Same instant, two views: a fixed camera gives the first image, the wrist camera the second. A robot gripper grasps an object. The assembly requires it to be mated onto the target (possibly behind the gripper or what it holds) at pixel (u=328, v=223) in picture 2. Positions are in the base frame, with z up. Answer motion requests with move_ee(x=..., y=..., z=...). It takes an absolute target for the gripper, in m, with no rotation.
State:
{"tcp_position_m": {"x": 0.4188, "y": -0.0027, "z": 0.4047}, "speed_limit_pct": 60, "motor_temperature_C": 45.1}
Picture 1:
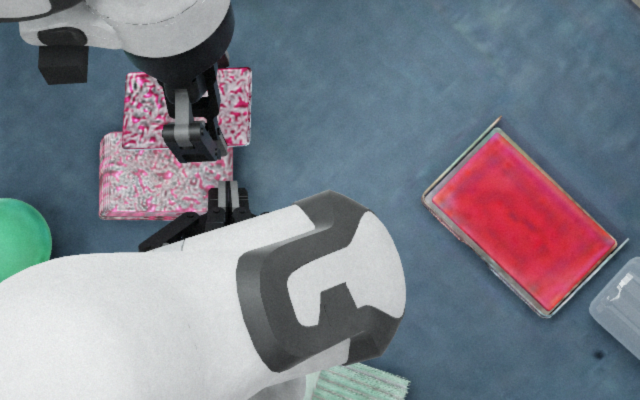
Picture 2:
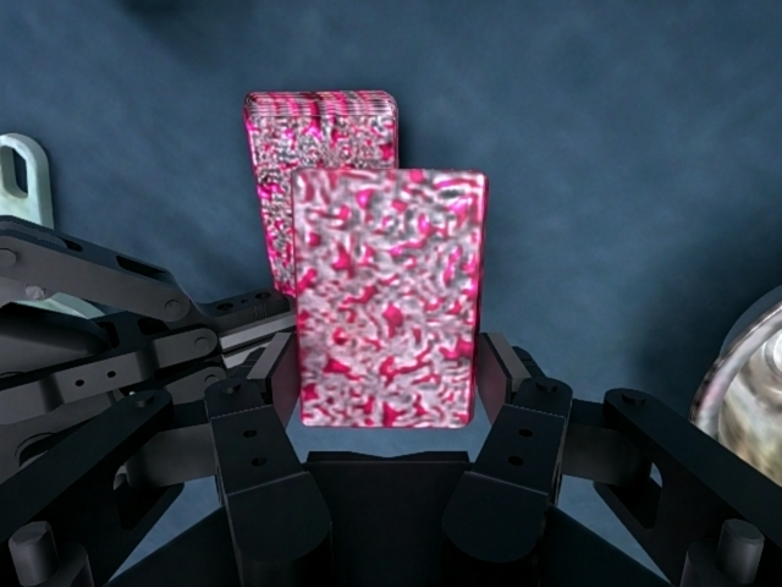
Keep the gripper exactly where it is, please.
move_ee(x=0.4188, y=-0.0027, z=0.4047)
